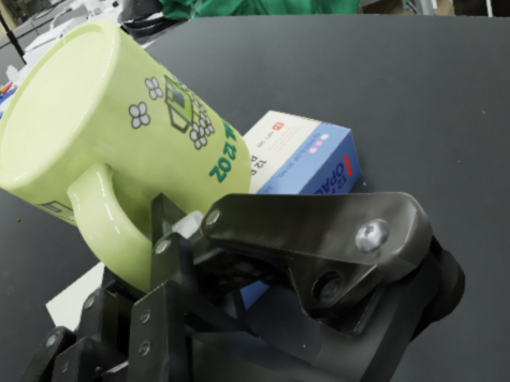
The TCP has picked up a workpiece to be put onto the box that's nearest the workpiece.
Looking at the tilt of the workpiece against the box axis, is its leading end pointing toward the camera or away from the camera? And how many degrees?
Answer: 11° away
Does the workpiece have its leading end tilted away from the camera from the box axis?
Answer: yes
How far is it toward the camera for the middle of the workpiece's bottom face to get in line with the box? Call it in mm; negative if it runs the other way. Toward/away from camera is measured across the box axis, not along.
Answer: 6.2
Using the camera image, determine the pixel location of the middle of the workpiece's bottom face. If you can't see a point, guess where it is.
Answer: (183, 188)
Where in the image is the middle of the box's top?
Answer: (200, 226)
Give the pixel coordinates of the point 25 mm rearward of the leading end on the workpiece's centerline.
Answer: (154, 169)
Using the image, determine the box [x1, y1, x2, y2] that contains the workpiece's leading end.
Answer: [127, 121, 252, 263]
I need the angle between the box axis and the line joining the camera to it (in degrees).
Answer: 48
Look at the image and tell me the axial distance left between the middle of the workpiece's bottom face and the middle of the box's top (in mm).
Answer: 24.8
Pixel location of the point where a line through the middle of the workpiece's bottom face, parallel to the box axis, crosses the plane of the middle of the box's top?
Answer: (201, 216)
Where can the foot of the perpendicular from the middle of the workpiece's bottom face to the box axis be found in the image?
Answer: (181, 197)
